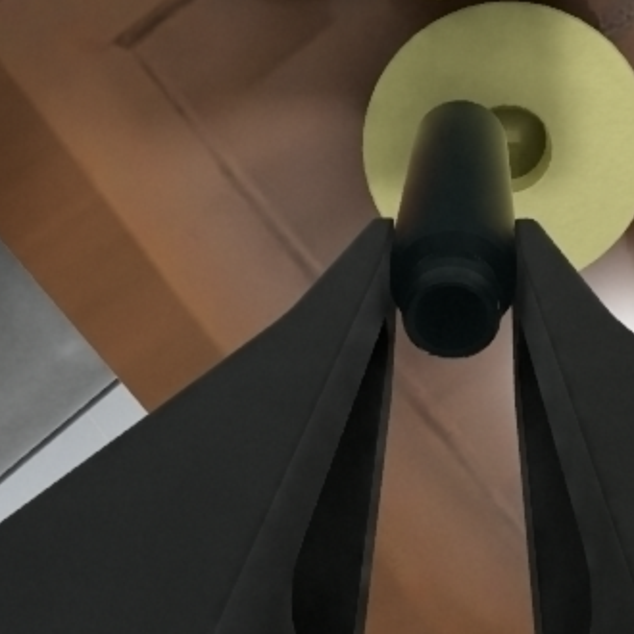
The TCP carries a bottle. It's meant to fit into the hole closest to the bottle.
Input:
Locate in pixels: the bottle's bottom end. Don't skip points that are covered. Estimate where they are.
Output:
(460, 143)
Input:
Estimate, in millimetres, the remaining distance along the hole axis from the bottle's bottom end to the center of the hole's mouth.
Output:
Hard to tell when looking along the axis: about 17 to 37 mm. A side view would help.
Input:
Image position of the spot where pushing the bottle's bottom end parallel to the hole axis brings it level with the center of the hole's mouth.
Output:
(463, 127)
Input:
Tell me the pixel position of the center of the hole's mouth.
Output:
(507, 149)
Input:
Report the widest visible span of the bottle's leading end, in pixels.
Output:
93
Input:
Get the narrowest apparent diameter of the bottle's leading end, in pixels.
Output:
86
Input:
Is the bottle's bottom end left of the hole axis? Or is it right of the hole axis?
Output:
Left
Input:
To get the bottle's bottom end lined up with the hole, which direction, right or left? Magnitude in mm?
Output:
10.3 mm right
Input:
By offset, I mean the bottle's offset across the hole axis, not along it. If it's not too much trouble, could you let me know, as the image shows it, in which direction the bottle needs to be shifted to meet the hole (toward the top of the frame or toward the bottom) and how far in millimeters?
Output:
Toward the bottom of the frame, 5.1 mm
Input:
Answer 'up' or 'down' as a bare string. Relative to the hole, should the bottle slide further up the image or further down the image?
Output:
down
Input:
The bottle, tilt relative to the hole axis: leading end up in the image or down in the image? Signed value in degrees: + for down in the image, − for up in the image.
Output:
-13
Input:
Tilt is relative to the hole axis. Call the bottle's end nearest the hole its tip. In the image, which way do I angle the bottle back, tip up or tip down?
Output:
Tip down
